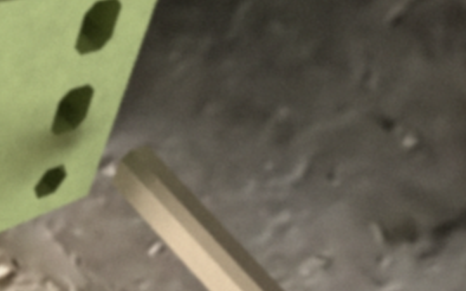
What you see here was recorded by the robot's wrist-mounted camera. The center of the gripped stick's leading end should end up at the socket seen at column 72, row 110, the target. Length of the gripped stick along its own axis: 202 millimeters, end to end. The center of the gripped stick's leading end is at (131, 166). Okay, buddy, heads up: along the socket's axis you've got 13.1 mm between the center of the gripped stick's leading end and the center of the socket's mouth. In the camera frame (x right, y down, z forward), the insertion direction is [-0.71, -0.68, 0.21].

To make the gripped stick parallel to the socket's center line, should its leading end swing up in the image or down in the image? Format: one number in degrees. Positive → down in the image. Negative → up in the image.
4
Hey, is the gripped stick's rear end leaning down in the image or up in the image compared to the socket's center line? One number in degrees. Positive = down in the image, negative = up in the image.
4
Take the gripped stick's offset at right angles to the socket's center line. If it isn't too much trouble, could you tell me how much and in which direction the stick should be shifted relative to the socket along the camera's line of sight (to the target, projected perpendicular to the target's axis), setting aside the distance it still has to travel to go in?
9 mm toward the camera
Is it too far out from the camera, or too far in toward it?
Too far out from the camera, 9 mm.
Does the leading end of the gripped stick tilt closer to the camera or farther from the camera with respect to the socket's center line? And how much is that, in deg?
2° farther
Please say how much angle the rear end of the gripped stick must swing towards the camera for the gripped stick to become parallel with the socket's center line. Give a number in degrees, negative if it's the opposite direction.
-2
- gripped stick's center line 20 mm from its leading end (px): (193, 234)
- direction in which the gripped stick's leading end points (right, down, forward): [-0.65, -0.72, 0.24]
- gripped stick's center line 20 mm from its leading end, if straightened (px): (199, 230)
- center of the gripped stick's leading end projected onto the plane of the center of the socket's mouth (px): (88, 126)
